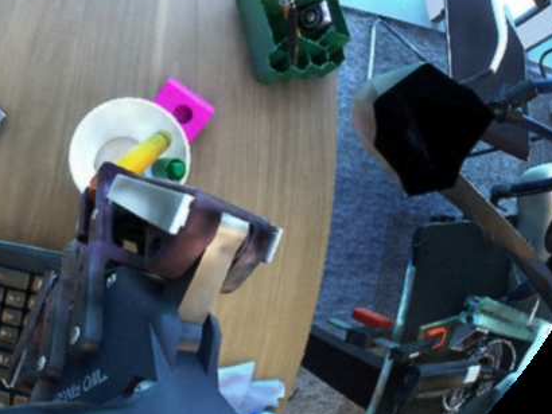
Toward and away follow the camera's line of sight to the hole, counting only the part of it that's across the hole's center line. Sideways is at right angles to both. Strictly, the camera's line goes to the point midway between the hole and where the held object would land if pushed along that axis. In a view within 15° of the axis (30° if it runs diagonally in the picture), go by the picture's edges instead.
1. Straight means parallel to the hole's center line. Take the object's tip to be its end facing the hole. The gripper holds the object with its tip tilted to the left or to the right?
The tip is tilted to the right.
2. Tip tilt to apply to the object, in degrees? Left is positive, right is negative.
+6°
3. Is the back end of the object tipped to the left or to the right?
left
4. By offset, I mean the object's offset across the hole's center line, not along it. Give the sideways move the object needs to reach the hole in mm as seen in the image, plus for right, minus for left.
+3.6 mm
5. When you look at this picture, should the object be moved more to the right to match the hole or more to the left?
right
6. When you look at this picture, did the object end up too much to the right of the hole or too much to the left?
left
